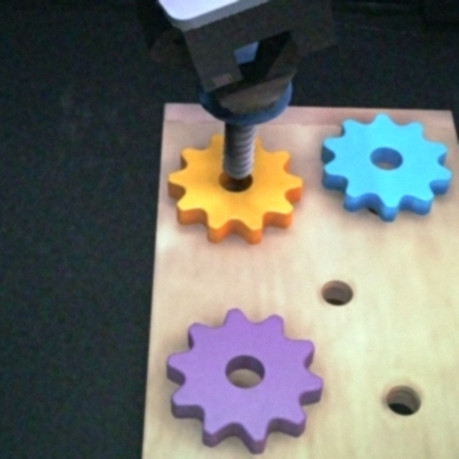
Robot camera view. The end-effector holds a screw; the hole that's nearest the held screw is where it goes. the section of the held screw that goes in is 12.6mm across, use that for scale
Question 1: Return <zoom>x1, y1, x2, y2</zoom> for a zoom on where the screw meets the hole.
<zoom>150, 80, 310, 240</zoom>
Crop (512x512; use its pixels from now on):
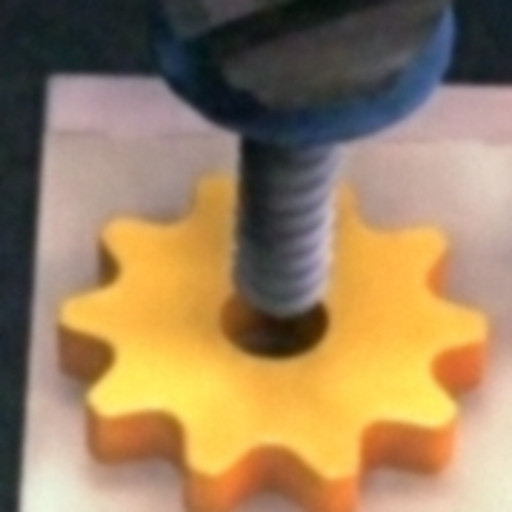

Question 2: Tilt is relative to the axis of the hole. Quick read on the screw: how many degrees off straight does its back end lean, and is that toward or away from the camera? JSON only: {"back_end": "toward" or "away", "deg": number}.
{"back_end": "toward", "deg": 6.8}

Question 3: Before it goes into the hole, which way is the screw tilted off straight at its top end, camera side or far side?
Camera side

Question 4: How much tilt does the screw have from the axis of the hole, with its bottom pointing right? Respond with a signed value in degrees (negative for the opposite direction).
-0.8

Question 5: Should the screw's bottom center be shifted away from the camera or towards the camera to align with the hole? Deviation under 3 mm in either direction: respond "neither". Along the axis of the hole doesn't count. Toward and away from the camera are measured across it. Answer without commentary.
neither

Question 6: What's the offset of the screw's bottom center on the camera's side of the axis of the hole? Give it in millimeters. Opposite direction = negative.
0.3
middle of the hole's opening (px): (274, 319)
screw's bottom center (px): (277, 284)
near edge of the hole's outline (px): (271, 358)
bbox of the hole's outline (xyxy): [219, 280, 327, 358]
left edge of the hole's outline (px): (219, 316)
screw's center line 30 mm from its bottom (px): (289, 124)
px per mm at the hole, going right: 8.1

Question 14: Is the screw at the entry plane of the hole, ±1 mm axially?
no
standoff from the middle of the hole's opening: 6.3 mm
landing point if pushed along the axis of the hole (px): (275, 320)
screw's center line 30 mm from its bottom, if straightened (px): (286, 102)
